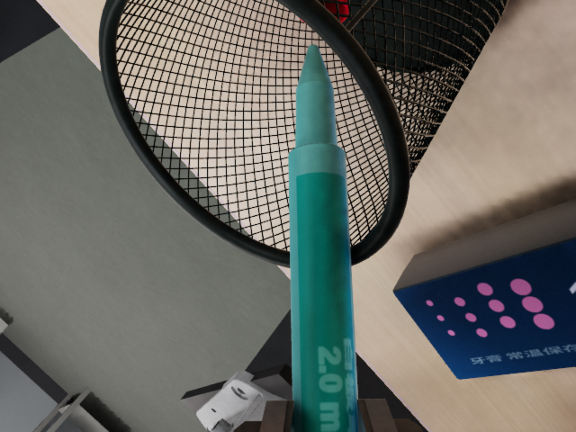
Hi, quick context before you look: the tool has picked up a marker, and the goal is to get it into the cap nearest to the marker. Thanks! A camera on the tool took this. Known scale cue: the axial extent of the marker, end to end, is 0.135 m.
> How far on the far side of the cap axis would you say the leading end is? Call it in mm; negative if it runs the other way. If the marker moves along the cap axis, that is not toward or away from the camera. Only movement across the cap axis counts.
0

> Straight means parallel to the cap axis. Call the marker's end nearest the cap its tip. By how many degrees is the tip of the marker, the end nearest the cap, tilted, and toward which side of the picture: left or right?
4° to the left

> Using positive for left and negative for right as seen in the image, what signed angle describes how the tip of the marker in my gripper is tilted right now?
4°

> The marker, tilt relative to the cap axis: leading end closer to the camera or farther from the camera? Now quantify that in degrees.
1° closer

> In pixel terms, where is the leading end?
(313, 46)

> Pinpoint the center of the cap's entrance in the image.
(322, 12)

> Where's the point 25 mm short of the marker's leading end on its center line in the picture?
(315, 121)

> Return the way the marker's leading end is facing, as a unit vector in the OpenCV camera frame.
[-0.02, -0.95, 0.32]

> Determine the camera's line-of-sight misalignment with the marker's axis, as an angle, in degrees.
56

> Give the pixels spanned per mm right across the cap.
3.3

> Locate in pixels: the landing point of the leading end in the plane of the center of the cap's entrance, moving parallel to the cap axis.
(314, 11)

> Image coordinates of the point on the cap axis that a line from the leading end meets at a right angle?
(321, 46)
